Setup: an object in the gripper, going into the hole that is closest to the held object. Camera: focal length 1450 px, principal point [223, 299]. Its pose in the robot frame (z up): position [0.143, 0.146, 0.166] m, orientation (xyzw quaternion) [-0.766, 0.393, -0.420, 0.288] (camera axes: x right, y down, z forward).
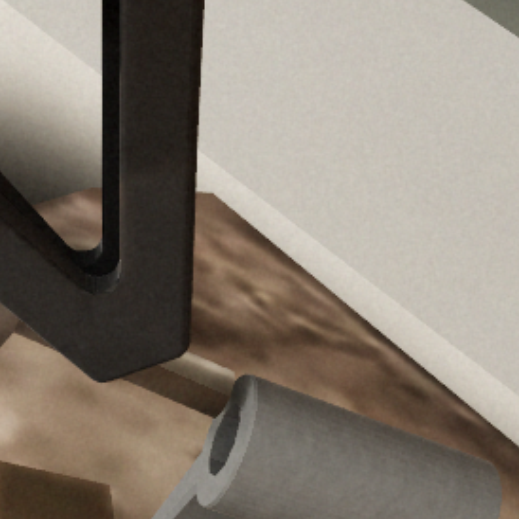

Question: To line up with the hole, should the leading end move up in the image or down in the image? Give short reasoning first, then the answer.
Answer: Leading end at [222, 394], hole at [224, 439]
Gap along the axis ≈ 2.8 mm
Pushed straight in, it lands at [239, 400]
Its miss has a component of 41.7 px up in the image
Scale that way ≈ 6.75 px/mm
Offset = 41.7 / 6.75 = 6.2 mm
Answer: Down
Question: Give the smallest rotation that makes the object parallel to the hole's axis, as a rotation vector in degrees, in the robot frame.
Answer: [-4, -2, 0]
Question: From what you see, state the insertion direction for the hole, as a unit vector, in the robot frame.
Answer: [0.39, -0.92, 0.00]
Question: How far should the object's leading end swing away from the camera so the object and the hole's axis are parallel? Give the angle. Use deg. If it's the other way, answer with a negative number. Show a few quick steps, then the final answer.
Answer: If it were straight, the object would be seen about 75° from end-on
It's seen about 73° from end-on
Its rear end leans 75 - 73 = 2° towards the camera, so its leading end points away from the camera
Answer: -2
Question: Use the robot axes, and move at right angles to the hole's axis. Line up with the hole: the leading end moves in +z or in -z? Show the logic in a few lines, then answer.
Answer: Move down in the image ≈ 6.2 mm, along [-0.52, -0.22, -0.83]
Move away from the camera ≈ 0.9 mm, along [0.76, 0.32, -0.56]
z: 6.2 × -0.83 + 0.9 × -0.56 = -5.6 mm
Answer: -z
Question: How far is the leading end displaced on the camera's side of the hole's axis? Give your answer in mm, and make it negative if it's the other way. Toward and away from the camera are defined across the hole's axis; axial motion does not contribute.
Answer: 0.9
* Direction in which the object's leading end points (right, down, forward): [0.88, 0.40, 0.27]
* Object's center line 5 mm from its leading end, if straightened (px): [191, 383]
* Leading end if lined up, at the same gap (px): [207, 433]
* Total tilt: 4°
